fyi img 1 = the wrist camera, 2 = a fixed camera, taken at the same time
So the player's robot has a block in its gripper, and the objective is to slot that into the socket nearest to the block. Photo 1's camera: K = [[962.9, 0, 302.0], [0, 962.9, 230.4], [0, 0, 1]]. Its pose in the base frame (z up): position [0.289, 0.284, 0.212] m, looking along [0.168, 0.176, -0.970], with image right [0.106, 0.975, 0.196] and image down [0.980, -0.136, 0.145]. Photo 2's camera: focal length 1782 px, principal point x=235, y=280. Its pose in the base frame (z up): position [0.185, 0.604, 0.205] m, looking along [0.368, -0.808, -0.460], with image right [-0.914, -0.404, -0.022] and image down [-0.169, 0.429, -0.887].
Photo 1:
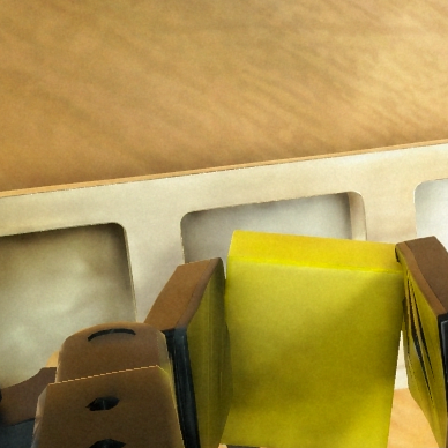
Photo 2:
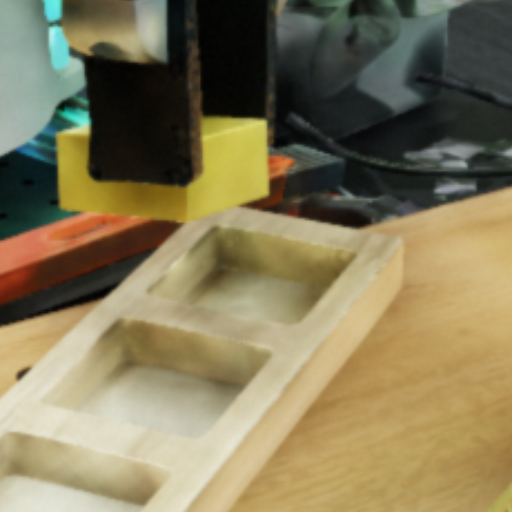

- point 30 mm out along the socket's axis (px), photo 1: x=309, y=322
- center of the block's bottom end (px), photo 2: x=164, y=203
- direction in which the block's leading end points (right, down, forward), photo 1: [0.00, -0.28, 0.96]
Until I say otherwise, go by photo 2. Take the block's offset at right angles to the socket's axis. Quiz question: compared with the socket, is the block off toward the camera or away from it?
Away from it
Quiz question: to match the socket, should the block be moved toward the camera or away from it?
Toward it
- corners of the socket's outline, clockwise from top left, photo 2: x=33, y=402, x=120, y=317, x=278, y=348, x=201, y=439
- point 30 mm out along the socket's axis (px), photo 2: x=152, y=248
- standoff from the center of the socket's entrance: 39.5 mm
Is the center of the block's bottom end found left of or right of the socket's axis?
right
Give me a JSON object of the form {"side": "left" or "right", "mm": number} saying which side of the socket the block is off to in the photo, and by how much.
{"side": "right", "mm": 2.9}
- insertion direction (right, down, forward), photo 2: [0.02, 0.89, 0.46]
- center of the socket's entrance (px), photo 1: x=281, y=289
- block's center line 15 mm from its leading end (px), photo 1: x=309, y=360
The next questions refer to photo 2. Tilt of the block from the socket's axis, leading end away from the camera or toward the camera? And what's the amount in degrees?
toward, 13.6°
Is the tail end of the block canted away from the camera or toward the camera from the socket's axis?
away
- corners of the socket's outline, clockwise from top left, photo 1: x=177, y=213, x=361, y=188, x=378, y=360, x=200, y=390
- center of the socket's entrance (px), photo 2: x=158, y=375
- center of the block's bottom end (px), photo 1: x=308, y=325
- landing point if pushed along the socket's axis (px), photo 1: x=270, y=280
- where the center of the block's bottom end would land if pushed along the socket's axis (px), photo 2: x=172, y=372
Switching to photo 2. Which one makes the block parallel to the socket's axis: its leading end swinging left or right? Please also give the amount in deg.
left, 0.6°
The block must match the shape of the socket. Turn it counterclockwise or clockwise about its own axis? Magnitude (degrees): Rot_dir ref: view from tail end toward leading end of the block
counterclockwise, 10.5°
